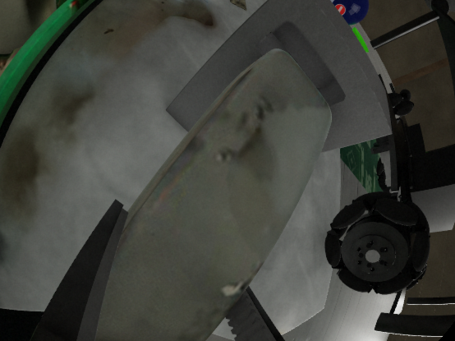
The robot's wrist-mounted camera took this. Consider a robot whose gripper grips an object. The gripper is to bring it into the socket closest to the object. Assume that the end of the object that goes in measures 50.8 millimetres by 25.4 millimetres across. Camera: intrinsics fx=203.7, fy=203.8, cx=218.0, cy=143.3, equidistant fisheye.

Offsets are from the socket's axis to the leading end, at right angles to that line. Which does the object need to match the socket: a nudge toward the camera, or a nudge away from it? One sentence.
It needs a nudge toward the camera.

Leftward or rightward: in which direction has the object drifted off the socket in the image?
Leftward

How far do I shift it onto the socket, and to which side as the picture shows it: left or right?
0.9 mm to the right

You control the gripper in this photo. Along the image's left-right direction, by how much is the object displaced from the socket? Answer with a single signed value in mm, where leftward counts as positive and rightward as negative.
+0.9 mm

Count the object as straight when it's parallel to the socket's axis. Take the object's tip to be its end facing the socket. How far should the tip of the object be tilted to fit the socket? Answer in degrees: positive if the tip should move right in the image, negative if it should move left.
-3°

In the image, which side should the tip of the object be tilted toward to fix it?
Left

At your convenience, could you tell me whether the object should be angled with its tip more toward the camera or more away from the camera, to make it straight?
Away
